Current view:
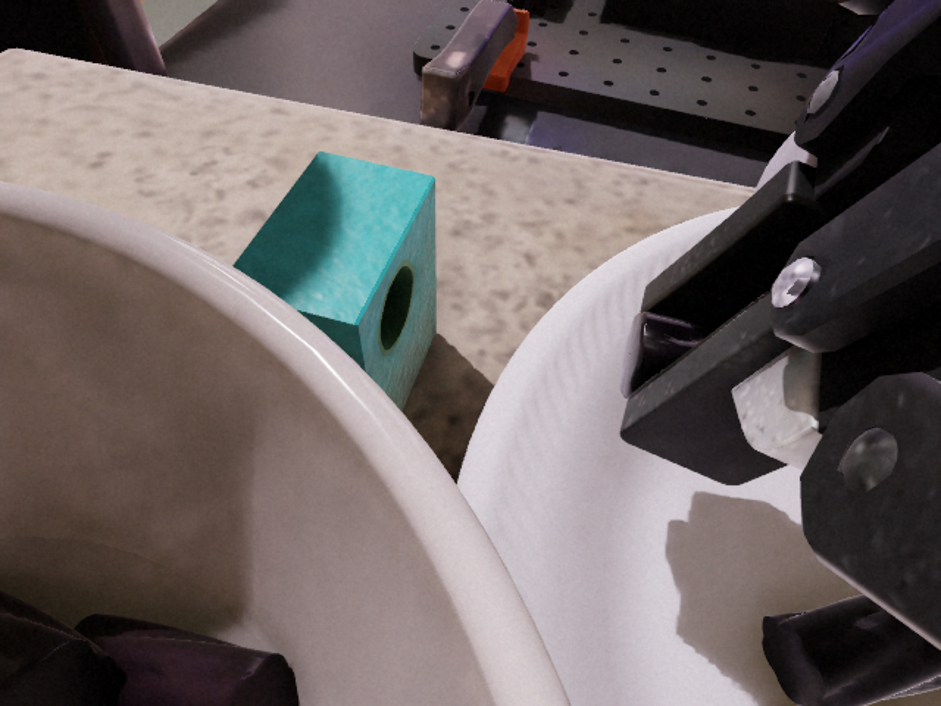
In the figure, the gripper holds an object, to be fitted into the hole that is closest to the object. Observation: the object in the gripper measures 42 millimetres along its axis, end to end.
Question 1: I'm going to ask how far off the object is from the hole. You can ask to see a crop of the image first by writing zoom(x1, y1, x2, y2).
zoom(270, 0, 740, 470)
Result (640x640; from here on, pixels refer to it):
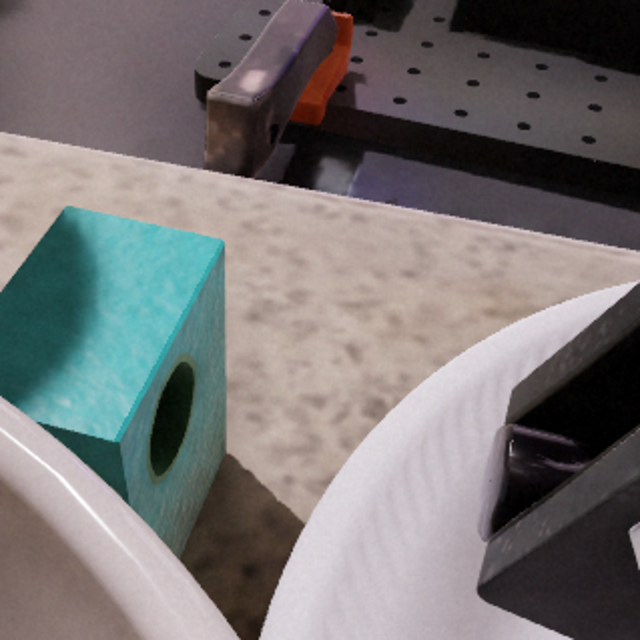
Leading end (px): (485, 479)
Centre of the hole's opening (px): (172, 419)
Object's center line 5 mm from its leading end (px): (526, 490)
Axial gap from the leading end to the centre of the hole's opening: 42.6 mm
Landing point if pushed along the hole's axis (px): (157, 397)
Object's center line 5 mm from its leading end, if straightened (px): (526, 489)
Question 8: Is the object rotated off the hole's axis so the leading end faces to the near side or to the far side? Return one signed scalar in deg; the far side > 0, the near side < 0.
-1.1
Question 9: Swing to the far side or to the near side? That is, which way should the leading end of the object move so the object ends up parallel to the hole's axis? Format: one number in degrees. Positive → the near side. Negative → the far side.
-1.1
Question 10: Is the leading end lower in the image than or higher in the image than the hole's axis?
Higher
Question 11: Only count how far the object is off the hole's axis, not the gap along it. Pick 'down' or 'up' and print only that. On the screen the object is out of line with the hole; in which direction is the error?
up
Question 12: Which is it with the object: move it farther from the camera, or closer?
Move it farther from the camera, 9.4 mm.
